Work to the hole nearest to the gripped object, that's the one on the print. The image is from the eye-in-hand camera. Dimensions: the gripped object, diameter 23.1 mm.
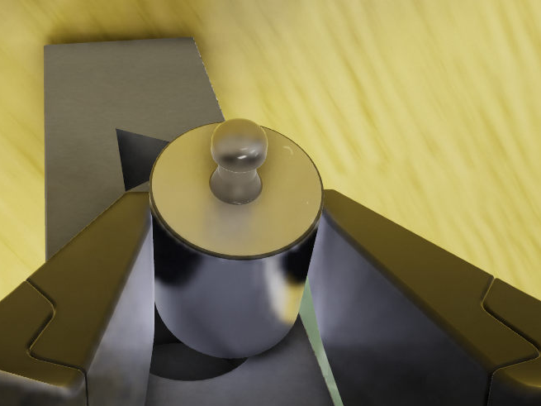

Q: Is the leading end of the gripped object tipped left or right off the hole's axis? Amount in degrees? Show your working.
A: Leading end at [226, 289]
30 mm back along its center line: [237, 168]
If it were straight, that would be at [239, 134]
The difference has a component of 1.4 px left
At about 7.57 px/mm, that's 1.4 / 7.57 = 0.2 mm
Its back end leans asin(0.2 / 30) = 0° that way
So: 0°
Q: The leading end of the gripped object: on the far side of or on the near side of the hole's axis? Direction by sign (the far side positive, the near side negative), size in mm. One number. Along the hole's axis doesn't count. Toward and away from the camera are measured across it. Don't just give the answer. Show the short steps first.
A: Leading end at [226, 289], hole at [183, 312]
Gap along the axis ≈ 2.5 mm
Pushed straight in, it lands at [225, 300]
Its miss has a component of 16.4 px to the far side
Scale that way ≈ 4.85 px/mm
Offset = 16.4 / 4.85 = 3.4 mm
So: 3.4
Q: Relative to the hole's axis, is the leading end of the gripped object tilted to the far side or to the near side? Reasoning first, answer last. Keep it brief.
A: Leading end at [226, 289]
30 mm back along its center line: [237, 168]
If it were straight, that would be at [239, 134]
The difference has a component of 29.5 px to the near side
At about 4.43 px/mm, that's 29.5 / 4.43 = 6.7 mm
Its back end leans asin(6.7 / 30) = 13° that way, so its leading end points to the far side
So: far side
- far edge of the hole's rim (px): [189, 256]
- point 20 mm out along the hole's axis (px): [188, 216]
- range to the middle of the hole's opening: 12.0 cm
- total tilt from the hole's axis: 13°
